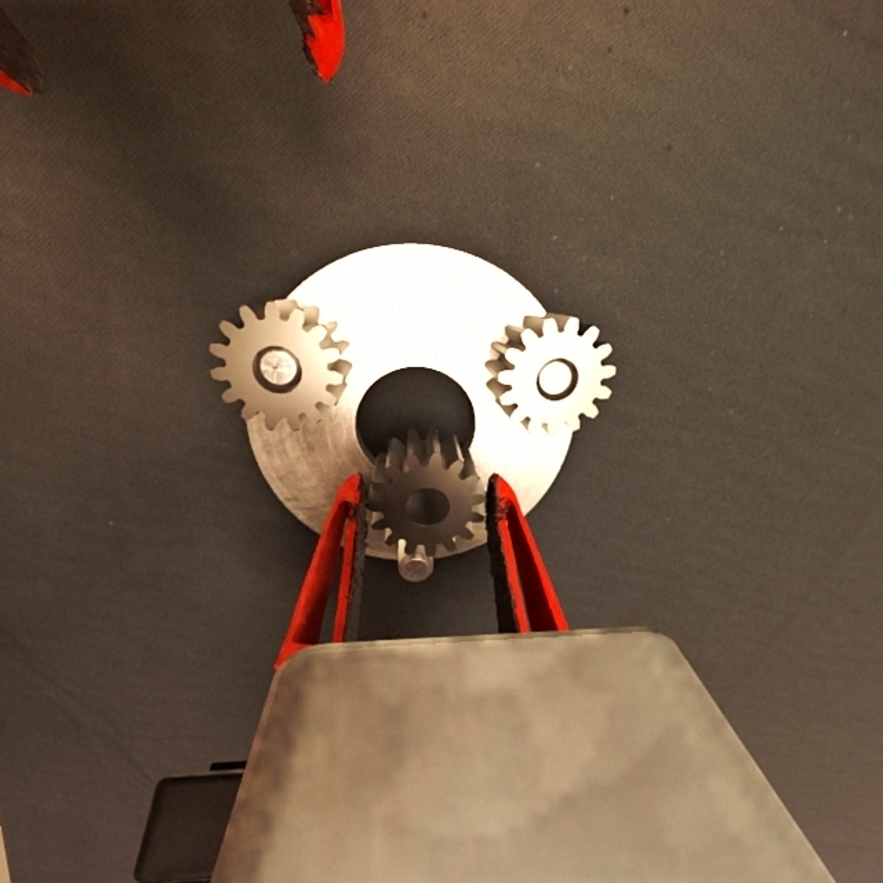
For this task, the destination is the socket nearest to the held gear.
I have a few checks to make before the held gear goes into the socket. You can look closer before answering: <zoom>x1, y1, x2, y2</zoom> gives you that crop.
<zoom>270, 320, 610, 660</zoom>
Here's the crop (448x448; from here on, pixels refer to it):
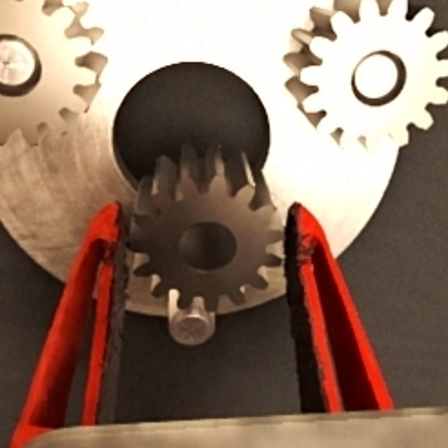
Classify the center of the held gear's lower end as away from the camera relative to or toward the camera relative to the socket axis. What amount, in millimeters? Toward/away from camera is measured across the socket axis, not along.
18.2 mm away
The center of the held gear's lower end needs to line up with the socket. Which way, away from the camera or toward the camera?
toward
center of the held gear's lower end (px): [204, 205]
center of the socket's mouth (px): [192, 139]
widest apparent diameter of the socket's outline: 159 px
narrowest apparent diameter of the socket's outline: 150 px
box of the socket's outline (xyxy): [112, 60, 271, 210]
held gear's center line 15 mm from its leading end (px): [206, 228]
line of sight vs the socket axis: 18.8°
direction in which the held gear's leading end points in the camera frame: [-0.07, -0.36, 0.93]
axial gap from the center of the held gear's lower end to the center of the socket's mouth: 11.0 mm
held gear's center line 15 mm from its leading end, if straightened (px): [207, 228]
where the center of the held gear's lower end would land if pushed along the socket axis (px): [202, 190]
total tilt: 1.2°
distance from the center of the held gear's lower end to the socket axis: 18.2 mm
